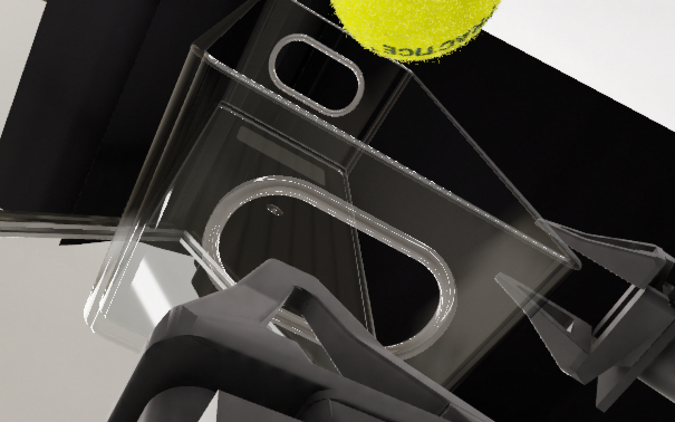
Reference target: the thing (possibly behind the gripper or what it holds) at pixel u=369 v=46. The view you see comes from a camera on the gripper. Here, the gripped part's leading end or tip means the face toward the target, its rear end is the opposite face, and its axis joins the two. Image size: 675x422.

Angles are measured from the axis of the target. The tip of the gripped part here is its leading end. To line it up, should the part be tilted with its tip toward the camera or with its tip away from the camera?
Tilt it 3° with its tip away from the camera.
